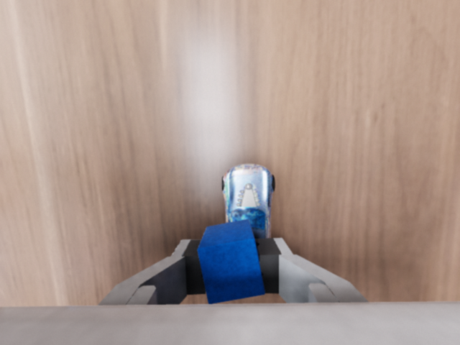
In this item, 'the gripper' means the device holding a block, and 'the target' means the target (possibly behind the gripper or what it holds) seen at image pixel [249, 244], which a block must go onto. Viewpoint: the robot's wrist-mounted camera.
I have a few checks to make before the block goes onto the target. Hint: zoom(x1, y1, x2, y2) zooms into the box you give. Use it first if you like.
zoom(180, 200, 280, 300)
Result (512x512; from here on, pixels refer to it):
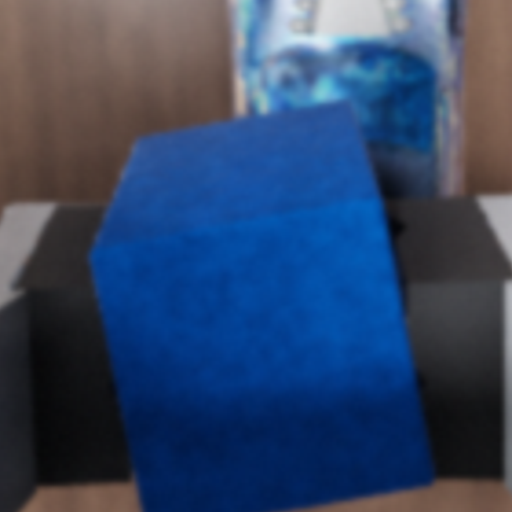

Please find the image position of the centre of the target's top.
[353, 227]

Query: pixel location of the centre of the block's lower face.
[263, 222]

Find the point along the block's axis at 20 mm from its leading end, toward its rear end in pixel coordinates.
[263, 334]

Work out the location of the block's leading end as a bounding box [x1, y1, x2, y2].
[135, 95, 390, 346]

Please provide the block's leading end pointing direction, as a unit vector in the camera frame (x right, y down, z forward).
[0.01, -0.04, 1.00]

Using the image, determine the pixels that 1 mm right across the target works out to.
8.6

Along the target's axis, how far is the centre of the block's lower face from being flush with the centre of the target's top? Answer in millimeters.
2.2 mm

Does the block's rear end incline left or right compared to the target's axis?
Right

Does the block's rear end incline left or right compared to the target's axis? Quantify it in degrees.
Right, 3 degrees

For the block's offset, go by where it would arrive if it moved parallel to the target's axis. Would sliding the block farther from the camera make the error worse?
No

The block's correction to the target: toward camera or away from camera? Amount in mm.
Away from camera, 1.6 mm.

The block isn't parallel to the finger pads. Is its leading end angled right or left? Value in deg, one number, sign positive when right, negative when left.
0

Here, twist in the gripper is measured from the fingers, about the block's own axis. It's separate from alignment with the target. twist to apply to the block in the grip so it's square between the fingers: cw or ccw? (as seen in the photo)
cw

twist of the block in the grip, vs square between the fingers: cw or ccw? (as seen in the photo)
ccw

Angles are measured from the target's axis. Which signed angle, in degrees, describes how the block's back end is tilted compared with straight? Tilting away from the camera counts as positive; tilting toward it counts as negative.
-4°
